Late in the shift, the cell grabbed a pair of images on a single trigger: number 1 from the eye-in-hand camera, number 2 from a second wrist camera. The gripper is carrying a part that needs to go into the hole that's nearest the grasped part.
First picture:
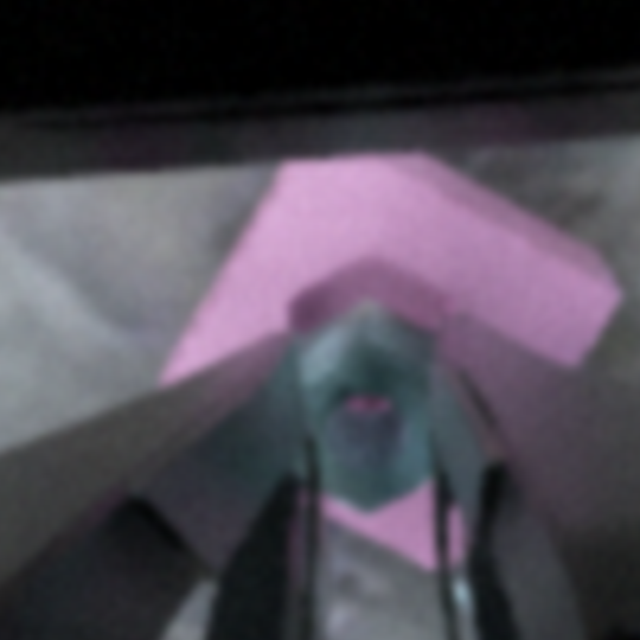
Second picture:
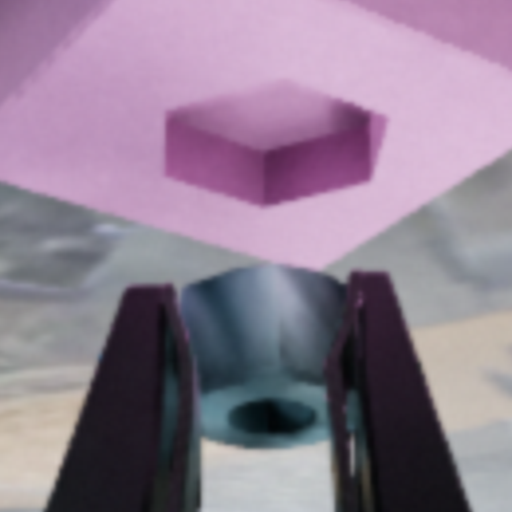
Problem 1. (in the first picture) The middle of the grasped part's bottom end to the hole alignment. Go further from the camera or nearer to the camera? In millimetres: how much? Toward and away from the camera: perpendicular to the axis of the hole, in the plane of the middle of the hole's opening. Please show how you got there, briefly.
The first picture: leading end at (369, 376), hole at (370, 346)
The second picture: leading end at (269, 304), hole at (273, 147)
Let g be the gap along the axis, d the offset away from the first picture's camera, and s the offset to the right in the first picture
s ≈ 0.0 mm
In the first picture it looks 3.1 mm out along the axis: 0.41 g + 0.91 d = 3.1
In the second picture it looks 14.2 mm out along the axis: 0.86 g - 0.51 d - 0.04 s = 14.2
Solving: g = 14.6 mm, d = -3.2 mm
Answer: 3.2 mm further

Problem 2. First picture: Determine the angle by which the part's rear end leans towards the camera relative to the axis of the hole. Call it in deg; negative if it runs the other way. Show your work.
Leading end at (369, 376)
10 mm back along its center line: (367, 428)
If it were straight, that would be at (368, 424)
The difference has a component of 4.4 px further from the camera
At about 9.74 px/mm, that's 4.4 / 9.74 = 0.5 mm
Its rear end leans asin(0.5 / 10) = 3° that way, so its leading end points nearer to the camera
Answer: -3

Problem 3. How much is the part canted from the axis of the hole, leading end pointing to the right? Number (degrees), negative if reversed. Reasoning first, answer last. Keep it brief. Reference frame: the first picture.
Leading end at (369, 376)
10 mm back along its center line: (367, 428)
If it were straight, that would be at (368, 424)
The difference has a component of 1.2 px to the left
At about 10.29 px/mm, that's 1.2 / 10.29 = 0.1 mm
Its rear end leans asin(0.1 / 10) = 1° that way, so its leading end points to the right
Answer: 1

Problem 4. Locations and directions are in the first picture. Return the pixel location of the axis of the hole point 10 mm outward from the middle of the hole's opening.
(369, 385)

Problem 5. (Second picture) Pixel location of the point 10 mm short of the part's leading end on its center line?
(271, 406)

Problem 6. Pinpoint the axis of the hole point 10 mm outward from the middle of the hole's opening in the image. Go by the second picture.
(273, 243)

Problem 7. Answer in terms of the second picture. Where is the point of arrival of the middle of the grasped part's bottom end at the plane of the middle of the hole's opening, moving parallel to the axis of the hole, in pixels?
(269, 165)

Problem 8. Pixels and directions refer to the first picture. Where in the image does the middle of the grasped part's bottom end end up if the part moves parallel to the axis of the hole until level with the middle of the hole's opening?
(370, 320)
